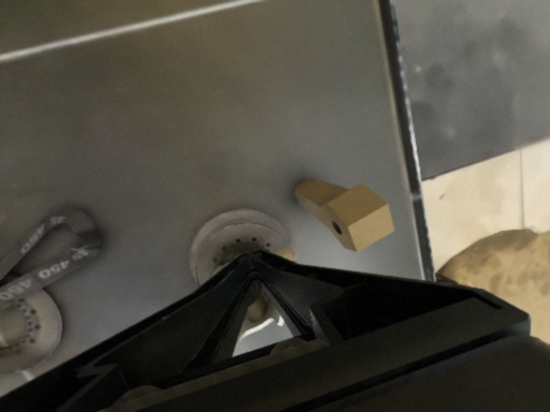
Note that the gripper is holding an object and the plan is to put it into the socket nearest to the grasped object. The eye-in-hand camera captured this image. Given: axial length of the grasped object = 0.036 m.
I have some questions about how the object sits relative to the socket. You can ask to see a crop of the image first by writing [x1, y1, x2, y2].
[260, 190, 370, 300]
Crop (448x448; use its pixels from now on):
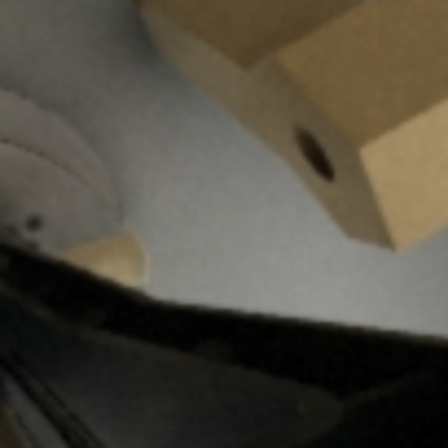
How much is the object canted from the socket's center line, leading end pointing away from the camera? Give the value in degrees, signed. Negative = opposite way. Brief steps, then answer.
If it were straight, the object would be seen about 90° from end-on
It's seen about 76° from end-on
Its back end leans 90 - 76 = 14° towards the camera, so its leading end points away from the camera
Final answer: +14
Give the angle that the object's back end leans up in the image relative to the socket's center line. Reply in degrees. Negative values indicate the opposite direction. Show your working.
Leading end at [140, 256]
10 mm back along its center line: [71, 278]
If it were straight, that would be at [76, 292]
The difference has a component of 14.8 px up in the image
At about 7.76 px/mm, that's 14.8 / 7.76 = 1.9 mm
Its back end leans asin(1.9 / 10) = 11° that way, so its leading end points down in the image
Final answer: +11
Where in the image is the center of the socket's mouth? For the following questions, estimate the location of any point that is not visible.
[312, 152]
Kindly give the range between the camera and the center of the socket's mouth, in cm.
10.1 cm
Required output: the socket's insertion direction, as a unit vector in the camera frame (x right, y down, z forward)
[0.87, -0.49, 0.04]
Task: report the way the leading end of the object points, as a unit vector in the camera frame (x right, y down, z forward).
[0.95, -0.24, 0.21]
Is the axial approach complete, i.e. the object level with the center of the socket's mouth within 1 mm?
No
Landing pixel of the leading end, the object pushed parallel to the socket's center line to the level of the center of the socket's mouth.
[316, 156]
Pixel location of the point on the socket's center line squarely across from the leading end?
[138, 251]
